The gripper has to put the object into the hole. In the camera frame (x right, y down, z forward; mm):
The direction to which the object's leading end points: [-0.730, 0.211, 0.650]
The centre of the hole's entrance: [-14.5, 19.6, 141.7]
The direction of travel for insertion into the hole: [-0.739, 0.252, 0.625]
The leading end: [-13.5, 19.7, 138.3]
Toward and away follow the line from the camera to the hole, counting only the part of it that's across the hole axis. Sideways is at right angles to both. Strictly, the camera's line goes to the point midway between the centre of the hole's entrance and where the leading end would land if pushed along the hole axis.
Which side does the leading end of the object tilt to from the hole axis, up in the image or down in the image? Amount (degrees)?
Up, 2°
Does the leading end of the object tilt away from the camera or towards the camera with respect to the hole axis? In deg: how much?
Away, 2°
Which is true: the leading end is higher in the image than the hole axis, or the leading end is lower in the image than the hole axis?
Lower
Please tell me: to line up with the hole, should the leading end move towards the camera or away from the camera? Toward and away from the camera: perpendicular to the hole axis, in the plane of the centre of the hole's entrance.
Away
